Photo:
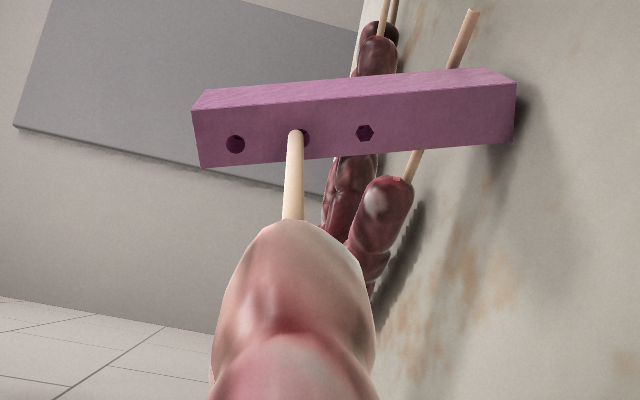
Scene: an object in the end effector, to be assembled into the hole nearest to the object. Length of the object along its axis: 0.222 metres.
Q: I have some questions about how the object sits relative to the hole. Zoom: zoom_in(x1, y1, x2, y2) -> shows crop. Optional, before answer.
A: zoom_in(240, 100, 340, 200)
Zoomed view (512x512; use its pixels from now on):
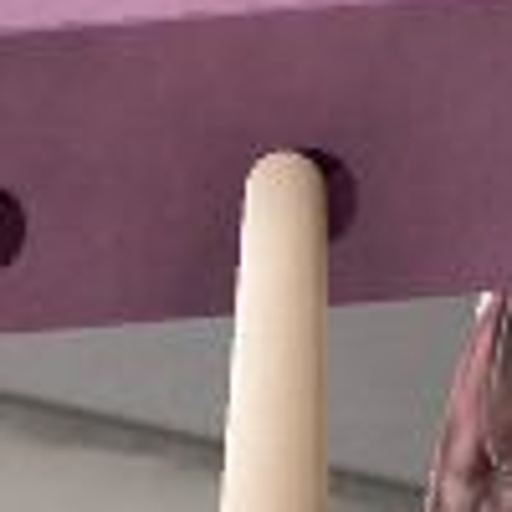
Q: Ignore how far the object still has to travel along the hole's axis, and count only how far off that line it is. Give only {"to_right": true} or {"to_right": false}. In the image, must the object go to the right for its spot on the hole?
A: {"to_right": true}
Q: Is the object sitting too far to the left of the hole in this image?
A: Yes
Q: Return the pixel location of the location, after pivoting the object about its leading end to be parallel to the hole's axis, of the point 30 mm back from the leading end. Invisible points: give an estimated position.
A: [289, 382]
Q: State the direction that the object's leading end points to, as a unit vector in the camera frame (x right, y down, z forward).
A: [-0.04, -0.38, 0.92]
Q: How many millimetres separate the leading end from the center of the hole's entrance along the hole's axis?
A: 2.5 mm
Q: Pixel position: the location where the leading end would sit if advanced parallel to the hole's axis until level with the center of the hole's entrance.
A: [285, 174]
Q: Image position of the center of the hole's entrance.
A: [307, 199]
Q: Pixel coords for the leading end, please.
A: [285, 187]
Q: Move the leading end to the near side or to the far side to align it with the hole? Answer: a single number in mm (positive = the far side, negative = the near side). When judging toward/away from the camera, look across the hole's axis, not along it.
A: 1.4
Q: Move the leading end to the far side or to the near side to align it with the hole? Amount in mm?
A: Far side, 1.4 mm
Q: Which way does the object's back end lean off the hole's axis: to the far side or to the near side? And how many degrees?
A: Near side, 1°
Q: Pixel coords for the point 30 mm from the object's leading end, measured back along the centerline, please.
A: [282, 376]
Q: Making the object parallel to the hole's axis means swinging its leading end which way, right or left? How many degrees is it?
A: Left, 1°
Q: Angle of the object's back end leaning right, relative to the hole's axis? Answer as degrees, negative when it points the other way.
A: -1
